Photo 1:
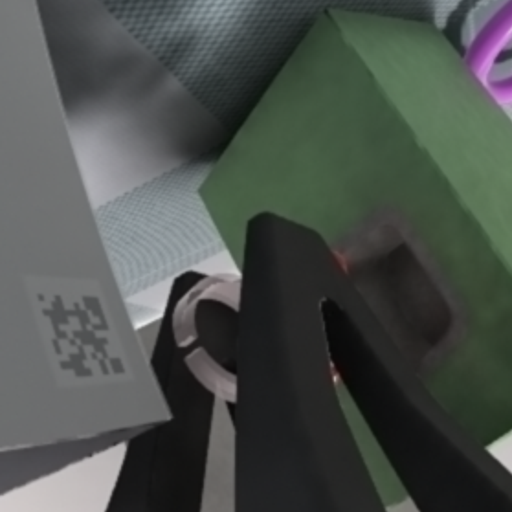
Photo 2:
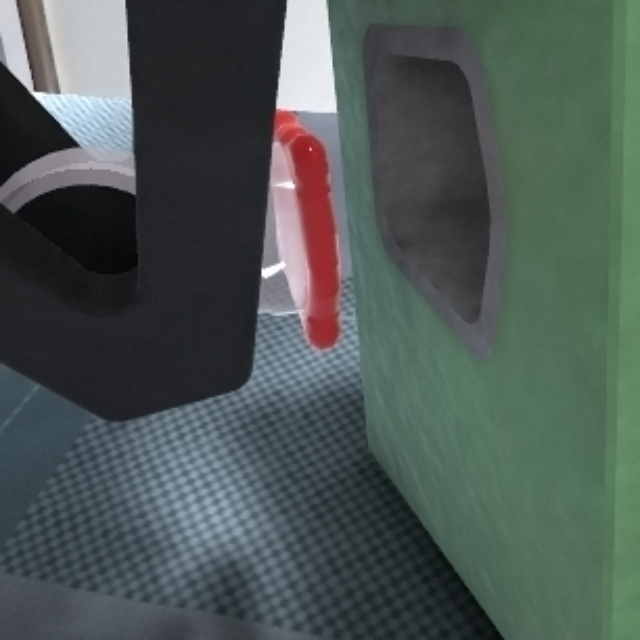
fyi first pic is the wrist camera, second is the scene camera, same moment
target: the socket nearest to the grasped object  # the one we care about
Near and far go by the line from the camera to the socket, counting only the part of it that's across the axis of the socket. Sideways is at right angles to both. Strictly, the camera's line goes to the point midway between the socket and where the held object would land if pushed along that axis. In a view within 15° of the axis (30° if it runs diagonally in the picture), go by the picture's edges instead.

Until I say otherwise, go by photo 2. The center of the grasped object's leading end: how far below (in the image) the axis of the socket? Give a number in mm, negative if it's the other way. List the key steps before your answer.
Leading end at (320, 220), socket at (428, 178)
Gap along the axis ≈ 12.6 mm
Pushed straight in, it lands at (435, 193)
Its miss has a component of 16.2 px toward the bottom of the picture
Scale that way ≈ 9.64 px/mm
Offset = 16.2 / 9.64 = 1.7 mm
=> 1.7
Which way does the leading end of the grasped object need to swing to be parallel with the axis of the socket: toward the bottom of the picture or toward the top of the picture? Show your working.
Leading end at (320, 220)
20 mm back along its center line: (113, 253)
If it were straight, that would be at (116, 267)
The difference has a component of 14.5 px toward the top of the picture
At about 10.76 px/mm, that's 14.5 / 10.76 = 1.3 mm
Its back end leans asin(1.3 / 20) = 4° that way, so its leading end points toward the bottom of the picture
=> up
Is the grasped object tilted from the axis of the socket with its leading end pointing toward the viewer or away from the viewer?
toward
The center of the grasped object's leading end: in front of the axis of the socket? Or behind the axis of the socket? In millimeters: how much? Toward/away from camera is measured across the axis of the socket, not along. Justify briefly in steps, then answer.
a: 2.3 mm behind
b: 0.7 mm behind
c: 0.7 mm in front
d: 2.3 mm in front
Photo 2: leading end at (320, 220), socket at (428, 178)
Photo 1: leading end at (326, 317), socket at (382, 305)
Let g be the gap along the axis, d the offset away from photo 2's camera, and s the offset downward in photo 2
s ≈ 1.7 mm
In photo 2 it looks 11.3 mm out along the axis: 0.92 g + 0.4 d = 11.3
In photo 1 it looks 9.8 mm out along the axis: 0.68 g - 0.54 d + 0.5 s = 9.8
Solving: g = 12.6 mm, d = -0.7 mm
=> c
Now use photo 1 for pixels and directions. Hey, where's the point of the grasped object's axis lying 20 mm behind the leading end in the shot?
(246, 335)
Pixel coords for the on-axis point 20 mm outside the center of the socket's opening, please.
(303, 328)
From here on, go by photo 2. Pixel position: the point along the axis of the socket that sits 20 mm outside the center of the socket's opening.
(243, 220)
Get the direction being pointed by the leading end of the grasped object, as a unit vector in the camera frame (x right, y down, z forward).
[0.96, -0.15, 0.22]
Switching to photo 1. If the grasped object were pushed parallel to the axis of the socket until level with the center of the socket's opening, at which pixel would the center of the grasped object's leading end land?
(374, 304)
